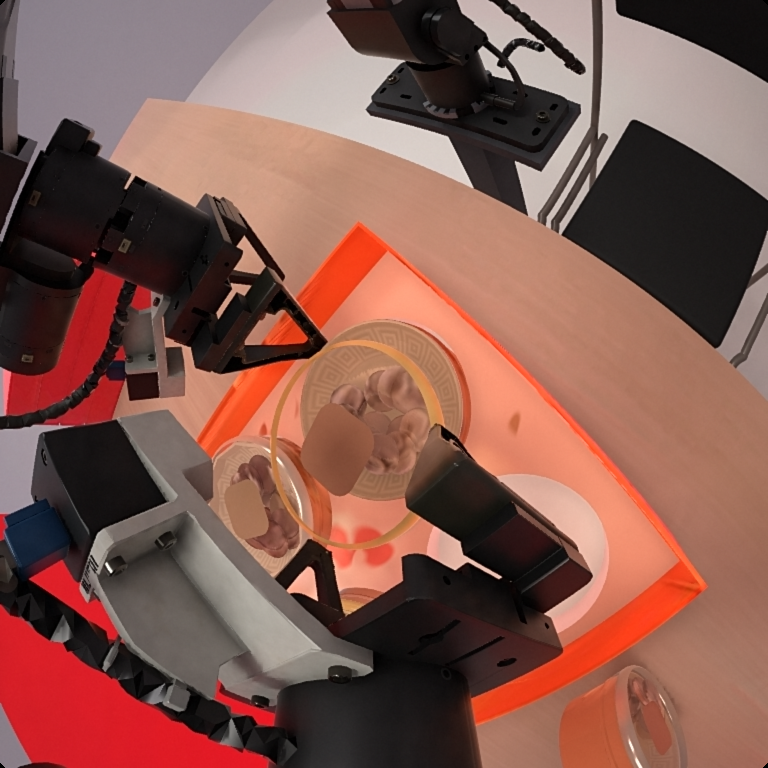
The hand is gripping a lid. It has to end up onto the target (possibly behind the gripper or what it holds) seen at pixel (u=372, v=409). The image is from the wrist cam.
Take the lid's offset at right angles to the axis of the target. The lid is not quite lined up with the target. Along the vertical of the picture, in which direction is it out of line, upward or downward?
Downward

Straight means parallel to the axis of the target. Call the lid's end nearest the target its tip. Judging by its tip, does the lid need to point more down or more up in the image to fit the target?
up

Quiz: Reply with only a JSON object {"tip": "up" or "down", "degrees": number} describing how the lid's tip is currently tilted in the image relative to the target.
{"tip": "down", "degrees": 6}

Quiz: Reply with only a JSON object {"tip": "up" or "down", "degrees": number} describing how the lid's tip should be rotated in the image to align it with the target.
{"tip": "up", "degrees": 6}

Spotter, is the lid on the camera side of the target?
No

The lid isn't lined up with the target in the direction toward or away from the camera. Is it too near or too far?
Too far

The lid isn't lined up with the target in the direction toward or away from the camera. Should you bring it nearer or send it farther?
Nearer

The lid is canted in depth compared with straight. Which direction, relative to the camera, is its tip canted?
Toward the camera

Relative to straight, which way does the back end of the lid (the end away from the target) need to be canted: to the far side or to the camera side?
Camera side

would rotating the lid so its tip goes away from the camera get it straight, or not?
yes
